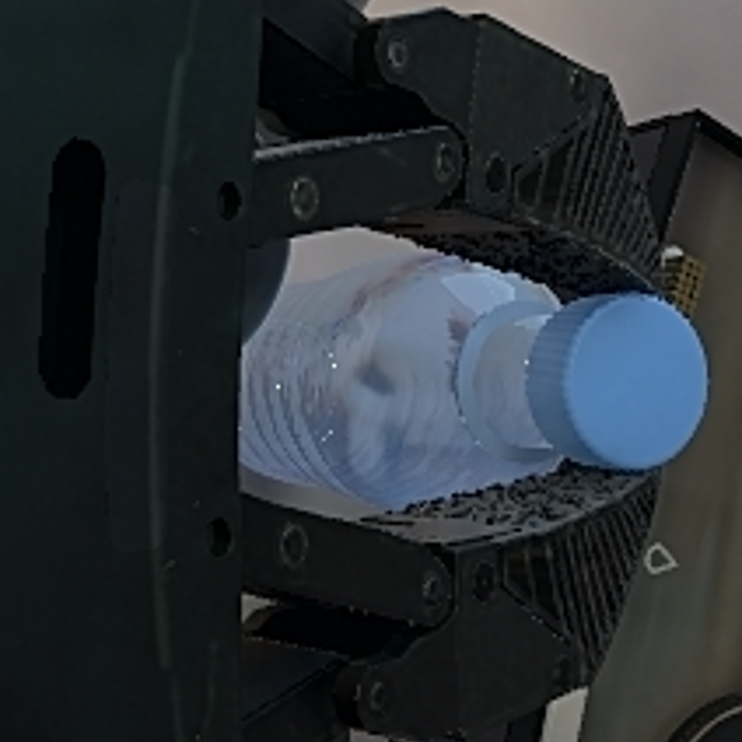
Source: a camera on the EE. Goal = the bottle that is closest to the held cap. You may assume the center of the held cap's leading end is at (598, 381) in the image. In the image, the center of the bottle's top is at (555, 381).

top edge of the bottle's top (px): (554, 314)
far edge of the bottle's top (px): (608, 381)
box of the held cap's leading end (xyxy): [525, 296, 666, 466]
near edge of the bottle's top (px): (497, 382)
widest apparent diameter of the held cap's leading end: 170 px
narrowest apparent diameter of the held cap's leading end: 142 px
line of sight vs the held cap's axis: 31.3 degrees
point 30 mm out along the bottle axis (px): (649, 380)
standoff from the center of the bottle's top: 15.2 mm
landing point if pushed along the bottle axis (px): (553, 381)
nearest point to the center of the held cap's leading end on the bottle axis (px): (599, 381)

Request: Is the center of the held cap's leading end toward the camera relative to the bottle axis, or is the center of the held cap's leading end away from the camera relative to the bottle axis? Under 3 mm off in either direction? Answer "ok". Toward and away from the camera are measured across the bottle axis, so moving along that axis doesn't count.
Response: ok
